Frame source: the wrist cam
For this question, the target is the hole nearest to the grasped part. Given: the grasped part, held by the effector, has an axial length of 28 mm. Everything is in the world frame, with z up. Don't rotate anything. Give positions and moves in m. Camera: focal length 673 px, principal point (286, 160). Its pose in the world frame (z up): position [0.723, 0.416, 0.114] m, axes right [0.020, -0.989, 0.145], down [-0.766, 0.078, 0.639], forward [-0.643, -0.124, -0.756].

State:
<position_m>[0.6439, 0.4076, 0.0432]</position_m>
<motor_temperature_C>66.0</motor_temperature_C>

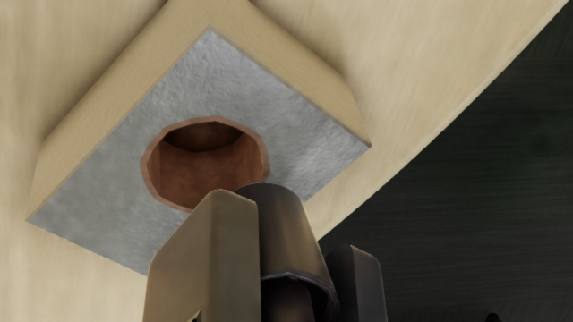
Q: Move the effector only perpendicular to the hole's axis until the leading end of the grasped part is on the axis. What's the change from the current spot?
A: [0.0023, 0.0081, 0.0000]
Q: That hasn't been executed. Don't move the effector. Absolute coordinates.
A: [0.6439, 0.4076, 0.0432]
